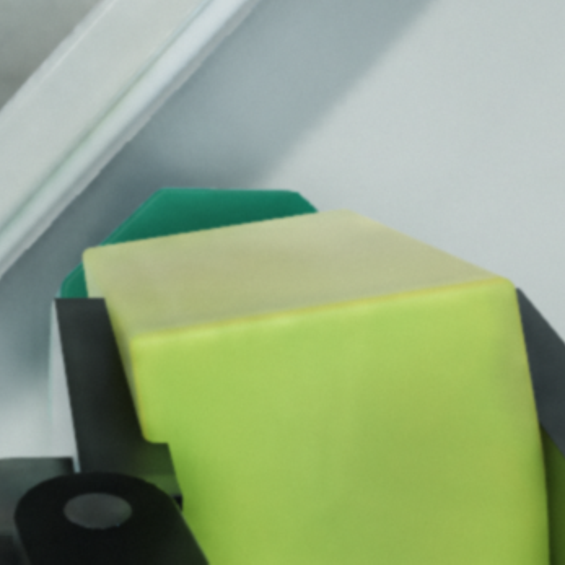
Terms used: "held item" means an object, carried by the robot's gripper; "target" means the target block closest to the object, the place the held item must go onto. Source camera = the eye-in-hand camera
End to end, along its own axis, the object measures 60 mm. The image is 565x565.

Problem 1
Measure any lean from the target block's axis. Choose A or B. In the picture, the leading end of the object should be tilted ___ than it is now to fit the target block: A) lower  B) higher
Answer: A
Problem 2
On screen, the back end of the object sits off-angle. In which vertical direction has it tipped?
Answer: Down
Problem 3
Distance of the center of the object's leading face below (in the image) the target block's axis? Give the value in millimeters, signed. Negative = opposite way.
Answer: 0
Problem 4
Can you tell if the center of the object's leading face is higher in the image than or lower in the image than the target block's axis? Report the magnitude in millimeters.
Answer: 0 mm
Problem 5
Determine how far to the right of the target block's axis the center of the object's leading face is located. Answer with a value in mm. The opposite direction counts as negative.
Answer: 0
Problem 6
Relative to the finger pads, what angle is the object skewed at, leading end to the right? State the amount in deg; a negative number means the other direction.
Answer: 0.8
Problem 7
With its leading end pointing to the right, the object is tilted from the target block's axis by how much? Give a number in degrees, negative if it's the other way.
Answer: -0.9
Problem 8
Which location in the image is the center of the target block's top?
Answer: [231, 358]
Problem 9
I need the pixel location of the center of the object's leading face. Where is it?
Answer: [237, 360]
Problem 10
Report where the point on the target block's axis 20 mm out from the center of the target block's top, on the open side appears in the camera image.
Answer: [255, 352]
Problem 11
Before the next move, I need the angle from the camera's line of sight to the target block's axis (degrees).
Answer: 7.2
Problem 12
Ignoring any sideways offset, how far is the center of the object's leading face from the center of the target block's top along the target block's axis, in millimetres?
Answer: Unclear when looking along the axis: probably 0 to 12 mm. A look from the side would settle it.
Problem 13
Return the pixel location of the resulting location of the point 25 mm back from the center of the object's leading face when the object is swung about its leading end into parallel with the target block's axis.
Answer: [270, 352]
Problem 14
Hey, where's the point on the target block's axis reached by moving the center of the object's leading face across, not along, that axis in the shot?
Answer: [236, 357]
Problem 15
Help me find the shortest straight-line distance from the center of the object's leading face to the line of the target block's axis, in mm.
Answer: 0
